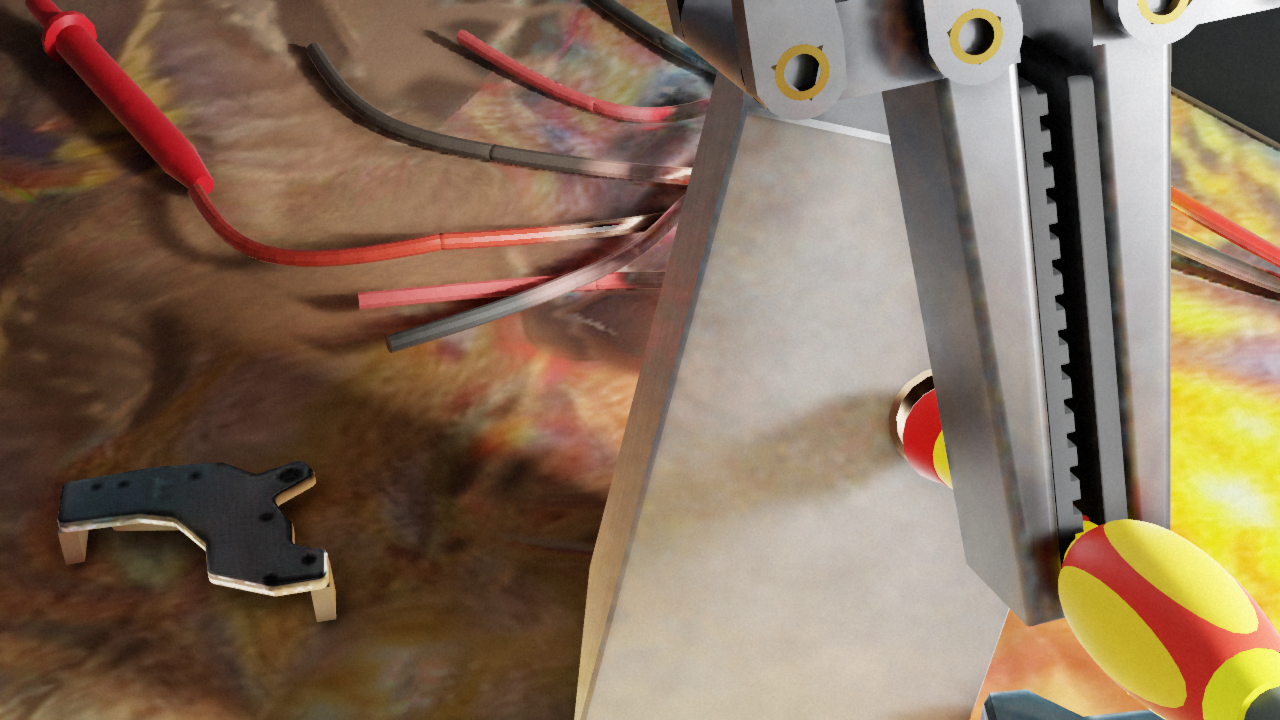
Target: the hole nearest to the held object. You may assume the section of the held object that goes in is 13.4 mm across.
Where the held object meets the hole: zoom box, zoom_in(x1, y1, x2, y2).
zoom_in(810, 290, 1050, 530)
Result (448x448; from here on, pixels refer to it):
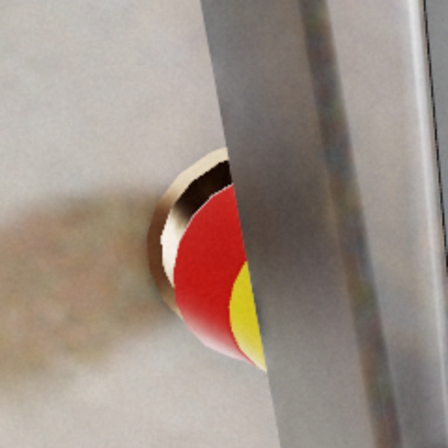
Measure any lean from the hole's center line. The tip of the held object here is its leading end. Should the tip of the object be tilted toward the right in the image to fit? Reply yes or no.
yes
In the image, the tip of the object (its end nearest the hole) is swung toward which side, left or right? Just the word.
left
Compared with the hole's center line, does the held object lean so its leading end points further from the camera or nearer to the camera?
Further
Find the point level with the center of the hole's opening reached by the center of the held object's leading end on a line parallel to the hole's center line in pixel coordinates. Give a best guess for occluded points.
[251, 206]
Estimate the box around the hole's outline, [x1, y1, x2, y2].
[161, 148, 395, 341]
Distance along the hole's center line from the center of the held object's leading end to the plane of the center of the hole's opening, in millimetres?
6.4 mm
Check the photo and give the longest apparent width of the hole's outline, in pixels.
234 px
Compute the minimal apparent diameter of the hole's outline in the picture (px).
191 px
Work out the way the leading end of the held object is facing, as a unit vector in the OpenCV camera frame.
[-0.28, -0.30, 0.91]
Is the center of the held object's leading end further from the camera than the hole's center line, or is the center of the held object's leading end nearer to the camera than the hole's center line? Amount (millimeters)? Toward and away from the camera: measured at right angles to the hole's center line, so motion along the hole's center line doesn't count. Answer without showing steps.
Nearer, 3.5 mm
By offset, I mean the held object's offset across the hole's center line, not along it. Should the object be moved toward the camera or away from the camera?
away from the camera
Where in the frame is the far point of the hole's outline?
[284, 341]
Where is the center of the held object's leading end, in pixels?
[254, 257]
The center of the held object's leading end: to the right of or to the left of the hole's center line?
Left
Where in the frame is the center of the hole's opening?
[278, 245]
